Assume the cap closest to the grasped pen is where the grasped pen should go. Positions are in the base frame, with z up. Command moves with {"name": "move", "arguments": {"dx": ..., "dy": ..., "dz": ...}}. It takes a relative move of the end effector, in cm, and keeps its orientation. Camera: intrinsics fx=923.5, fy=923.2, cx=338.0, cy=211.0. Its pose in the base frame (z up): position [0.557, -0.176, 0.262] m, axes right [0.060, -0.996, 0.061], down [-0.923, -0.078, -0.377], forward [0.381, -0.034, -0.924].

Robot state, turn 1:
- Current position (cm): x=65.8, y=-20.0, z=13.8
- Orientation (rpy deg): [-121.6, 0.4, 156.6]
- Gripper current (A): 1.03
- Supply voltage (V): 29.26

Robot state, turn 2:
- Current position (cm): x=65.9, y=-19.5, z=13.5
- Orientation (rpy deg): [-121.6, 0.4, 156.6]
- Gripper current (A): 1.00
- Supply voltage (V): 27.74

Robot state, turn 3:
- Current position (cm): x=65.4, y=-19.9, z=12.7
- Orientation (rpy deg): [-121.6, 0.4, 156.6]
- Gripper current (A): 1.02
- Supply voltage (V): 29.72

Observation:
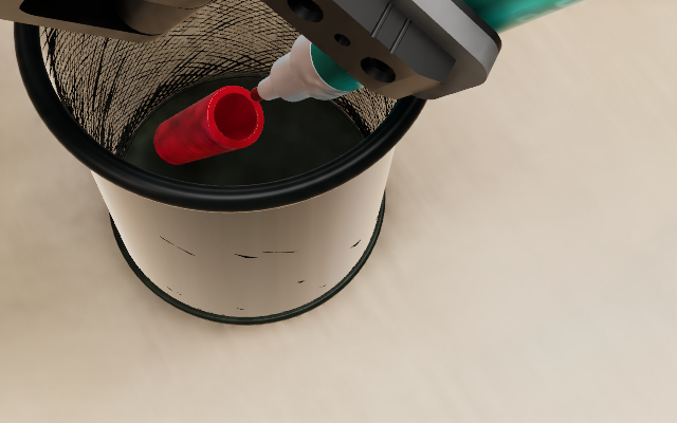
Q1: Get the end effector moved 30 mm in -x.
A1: {"name": "move", "arguments": {"dx": -3.0, "dy": 0.0, "dz": 0.0}}

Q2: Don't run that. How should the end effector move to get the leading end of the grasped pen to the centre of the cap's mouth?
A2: {"name": "move", "arguments": {"dx": -0.1, "dy": 0.5, "dz": -1.0}}

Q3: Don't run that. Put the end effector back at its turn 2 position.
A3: {"name": "move", "arguments": {"dx": 0.5, "dy": 0.4, "dz": 0.8}}
